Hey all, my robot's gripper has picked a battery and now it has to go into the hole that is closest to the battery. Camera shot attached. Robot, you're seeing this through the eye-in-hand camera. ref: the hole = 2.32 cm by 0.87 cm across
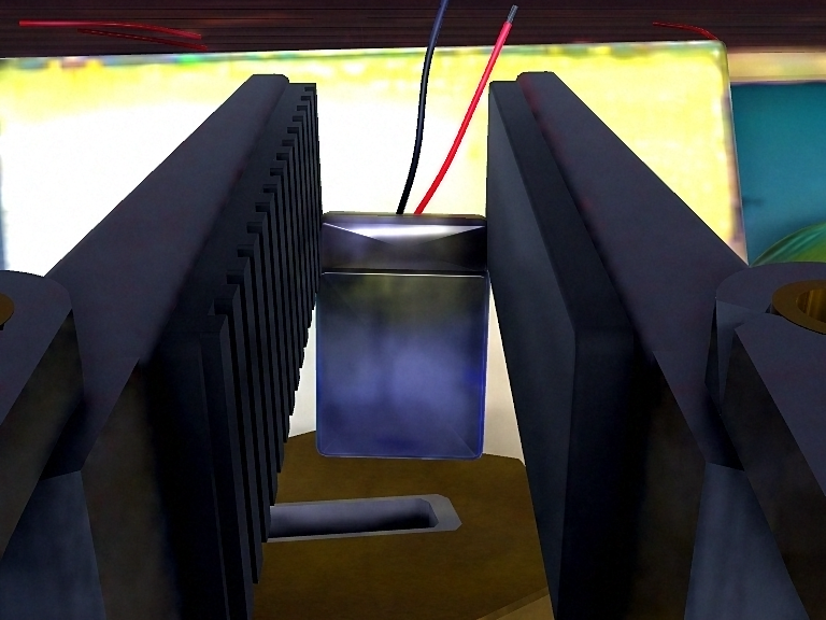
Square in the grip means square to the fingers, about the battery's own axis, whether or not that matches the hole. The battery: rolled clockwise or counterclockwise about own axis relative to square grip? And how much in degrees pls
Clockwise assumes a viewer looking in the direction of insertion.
1.0° clockwise
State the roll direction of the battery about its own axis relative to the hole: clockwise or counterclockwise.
clockwise
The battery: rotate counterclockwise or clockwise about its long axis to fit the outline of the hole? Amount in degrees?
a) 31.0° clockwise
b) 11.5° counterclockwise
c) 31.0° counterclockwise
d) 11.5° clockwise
b
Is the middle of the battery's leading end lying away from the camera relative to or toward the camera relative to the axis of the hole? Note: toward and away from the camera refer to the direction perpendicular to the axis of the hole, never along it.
toward
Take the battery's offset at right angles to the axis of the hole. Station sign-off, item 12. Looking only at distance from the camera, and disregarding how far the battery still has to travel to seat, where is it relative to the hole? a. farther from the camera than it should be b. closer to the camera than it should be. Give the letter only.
b
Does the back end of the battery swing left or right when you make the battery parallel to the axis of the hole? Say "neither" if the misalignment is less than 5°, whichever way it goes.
neither
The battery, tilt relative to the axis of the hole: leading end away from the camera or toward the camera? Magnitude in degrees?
1.3° away
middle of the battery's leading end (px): (399, 452)
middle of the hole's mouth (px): (345, 517)
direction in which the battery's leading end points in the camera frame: [-0.02, 0.97, 0.26]
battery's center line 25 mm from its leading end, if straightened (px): (403, 248)
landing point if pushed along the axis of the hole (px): (398, 532)
